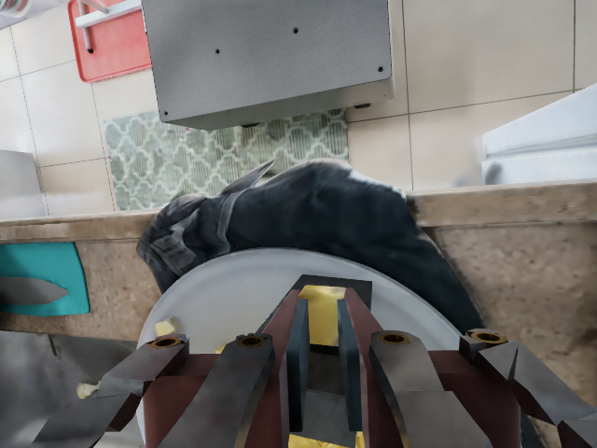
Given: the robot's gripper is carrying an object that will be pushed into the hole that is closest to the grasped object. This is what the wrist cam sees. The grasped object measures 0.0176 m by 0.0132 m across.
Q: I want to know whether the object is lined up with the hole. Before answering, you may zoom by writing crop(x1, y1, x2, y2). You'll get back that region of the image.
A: crop(240, 268, 420, 448)
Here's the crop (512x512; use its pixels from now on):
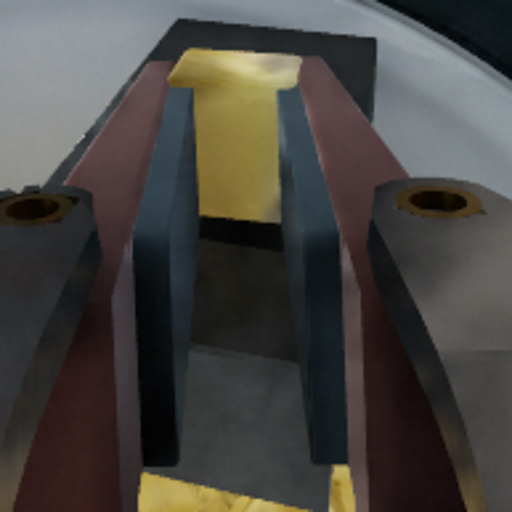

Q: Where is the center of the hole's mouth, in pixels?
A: (237,212)

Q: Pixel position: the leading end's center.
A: (237,197)

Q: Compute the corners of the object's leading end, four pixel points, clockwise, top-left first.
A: (186,170), (304,182), (295,228), (165,214)

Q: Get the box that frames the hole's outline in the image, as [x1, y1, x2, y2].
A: [153, 175, 314, 255]

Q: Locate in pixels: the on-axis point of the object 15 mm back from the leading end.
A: (236,96)

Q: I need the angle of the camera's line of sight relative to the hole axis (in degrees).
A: 60°

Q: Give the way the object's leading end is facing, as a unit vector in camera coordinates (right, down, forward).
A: [0.02, 0.99, 0.14]

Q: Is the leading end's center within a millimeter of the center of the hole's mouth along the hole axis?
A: no

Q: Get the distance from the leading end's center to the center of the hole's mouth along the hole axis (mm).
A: 8.5 mm

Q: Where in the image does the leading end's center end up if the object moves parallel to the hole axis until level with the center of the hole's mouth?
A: (235,252)

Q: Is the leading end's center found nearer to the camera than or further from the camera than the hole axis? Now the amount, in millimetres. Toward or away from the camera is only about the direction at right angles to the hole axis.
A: nearer, 10.9 mm

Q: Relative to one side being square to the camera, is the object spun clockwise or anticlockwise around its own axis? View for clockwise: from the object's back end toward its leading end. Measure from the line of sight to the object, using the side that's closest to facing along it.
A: clockwise

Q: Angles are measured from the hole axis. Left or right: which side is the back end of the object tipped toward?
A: Left

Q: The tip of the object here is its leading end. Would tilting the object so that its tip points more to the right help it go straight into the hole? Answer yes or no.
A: no

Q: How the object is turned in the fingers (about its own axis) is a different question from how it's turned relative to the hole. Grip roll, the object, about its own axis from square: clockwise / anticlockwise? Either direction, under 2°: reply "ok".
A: clockwise

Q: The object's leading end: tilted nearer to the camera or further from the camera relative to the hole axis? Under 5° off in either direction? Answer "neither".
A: neither
